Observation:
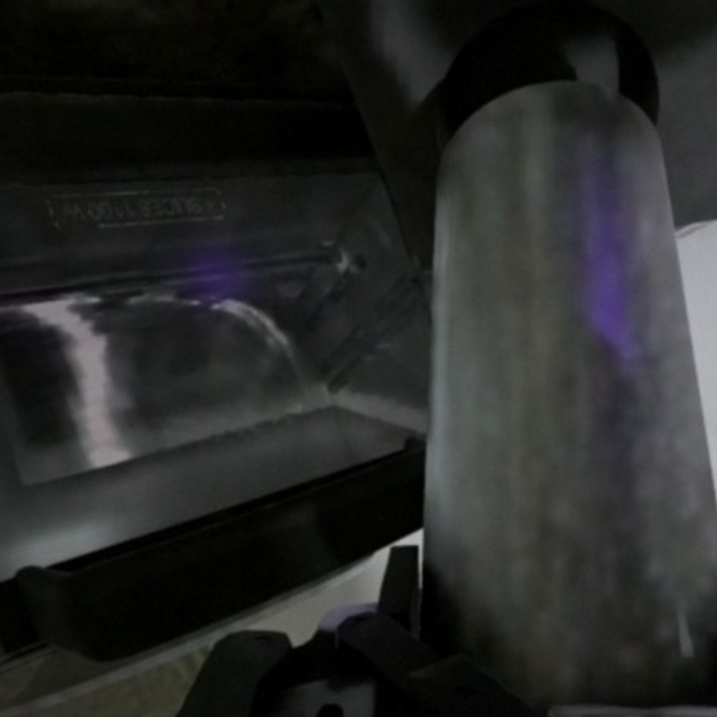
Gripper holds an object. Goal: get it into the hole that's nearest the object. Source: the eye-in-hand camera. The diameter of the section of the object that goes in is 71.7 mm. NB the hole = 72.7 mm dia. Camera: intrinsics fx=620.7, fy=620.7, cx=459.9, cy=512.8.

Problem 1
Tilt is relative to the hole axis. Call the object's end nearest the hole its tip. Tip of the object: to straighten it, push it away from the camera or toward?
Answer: Away

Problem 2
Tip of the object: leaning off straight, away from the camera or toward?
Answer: Toward

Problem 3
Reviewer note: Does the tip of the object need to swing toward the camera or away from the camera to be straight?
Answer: The tip needs to swing 9° away from the camera.

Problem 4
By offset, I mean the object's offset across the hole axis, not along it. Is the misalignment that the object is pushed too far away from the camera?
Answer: Yes

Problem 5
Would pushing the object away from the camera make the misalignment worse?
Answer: Yes
